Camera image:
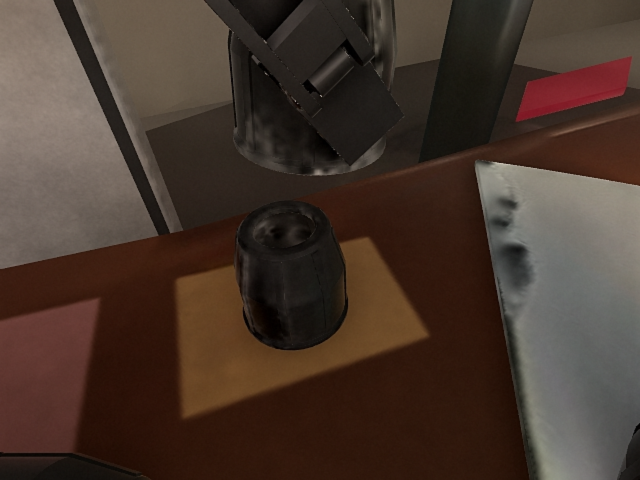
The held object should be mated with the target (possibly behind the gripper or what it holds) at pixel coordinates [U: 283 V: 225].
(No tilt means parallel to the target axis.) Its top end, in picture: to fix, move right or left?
left

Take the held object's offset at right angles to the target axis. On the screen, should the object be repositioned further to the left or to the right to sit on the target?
It should be repositioned further to the left.
